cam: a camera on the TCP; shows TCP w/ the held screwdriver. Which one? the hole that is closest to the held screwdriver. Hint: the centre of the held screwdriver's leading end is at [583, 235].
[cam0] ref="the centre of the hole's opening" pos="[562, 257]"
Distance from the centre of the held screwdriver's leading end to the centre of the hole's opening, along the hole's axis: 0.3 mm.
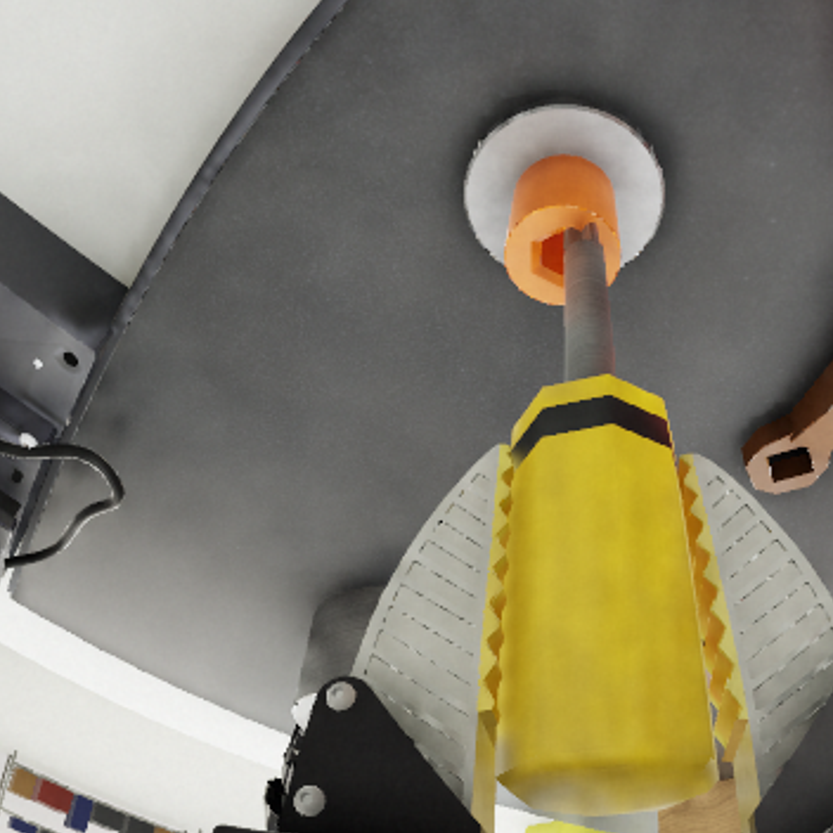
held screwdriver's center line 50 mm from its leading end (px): [590, 373]
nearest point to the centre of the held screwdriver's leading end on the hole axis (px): [562, 258]
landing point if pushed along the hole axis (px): [583, 235]
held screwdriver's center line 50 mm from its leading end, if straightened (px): [586, 373]
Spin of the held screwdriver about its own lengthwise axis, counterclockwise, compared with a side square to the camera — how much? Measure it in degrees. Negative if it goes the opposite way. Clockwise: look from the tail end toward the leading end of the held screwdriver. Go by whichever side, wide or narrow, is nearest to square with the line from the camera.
11
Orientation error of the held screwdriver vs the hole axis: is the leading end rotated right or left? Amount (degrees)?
left, 1 deg
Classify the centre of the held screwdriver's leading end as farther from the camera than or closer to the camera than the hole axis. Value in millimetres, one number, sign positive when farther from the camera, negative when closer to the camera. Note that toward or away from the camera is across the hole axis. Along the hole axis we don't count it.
-6.2
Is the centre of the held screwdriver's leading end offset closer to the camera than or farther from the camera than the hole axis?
closer
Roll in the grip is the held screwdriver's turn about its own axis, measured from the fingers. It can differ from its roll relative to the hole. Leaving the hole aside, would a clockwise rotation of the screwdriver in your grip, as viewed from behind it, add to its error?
No
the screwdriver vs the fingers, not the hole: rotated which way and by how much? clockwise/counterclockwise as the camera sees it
counterclockwise, 11°
